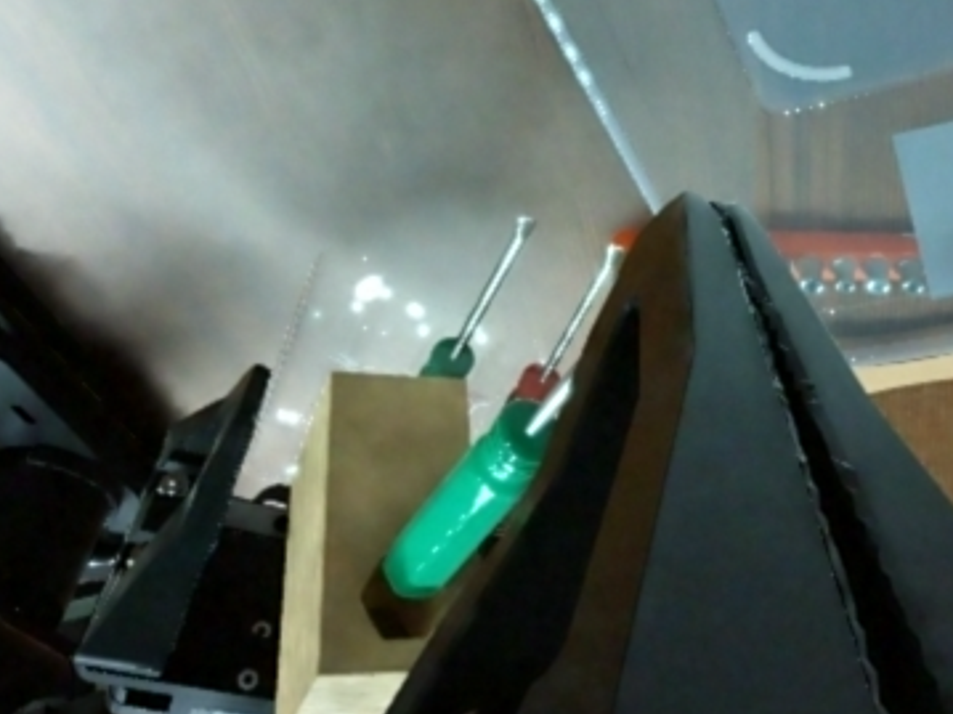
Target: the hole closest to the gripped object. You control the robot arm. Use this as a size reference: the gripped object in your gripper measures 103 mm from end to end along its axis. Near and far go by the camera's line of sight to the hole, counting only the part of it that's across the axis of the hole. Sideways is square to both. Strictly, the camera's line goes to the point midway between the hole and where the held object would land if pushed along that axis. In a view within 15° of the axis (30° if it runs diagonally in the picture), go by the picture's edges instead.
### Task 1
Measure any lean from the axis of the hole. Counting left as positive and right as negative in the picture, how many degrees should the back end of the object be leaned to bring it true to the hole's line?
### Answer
5.0°
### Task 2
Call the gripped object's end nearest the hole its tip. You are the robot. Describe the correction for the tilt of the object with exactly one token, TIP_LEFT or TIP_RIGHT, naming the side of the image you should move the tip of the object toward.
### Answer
TIP_RIGHT
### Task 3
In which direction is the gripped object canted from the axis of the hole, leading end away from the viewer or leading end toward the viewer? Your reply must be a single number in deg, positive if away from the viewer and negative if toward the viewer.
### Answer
-4.4
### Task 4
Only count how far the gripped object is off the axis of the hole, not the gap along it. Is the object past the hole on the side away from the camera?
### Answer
Yes
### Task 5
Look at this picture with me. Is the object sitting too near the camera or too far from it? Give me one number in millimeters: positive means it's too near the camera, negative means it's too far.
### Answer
-3 mm
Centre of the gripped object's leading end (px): [410, 572]
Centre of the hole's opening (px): [404, 595]
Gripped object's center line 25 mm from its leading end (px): [463, 509]
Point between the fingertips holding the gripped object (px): [686, 219]
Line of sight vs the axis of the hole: 23.6°
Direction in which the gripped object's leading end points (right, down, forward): [-0.46, 0.67, 0.58]
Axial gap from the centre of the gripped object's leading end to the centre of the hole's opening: 3 mm
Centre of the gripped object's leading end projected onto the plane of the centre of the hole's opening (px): [406, 579]
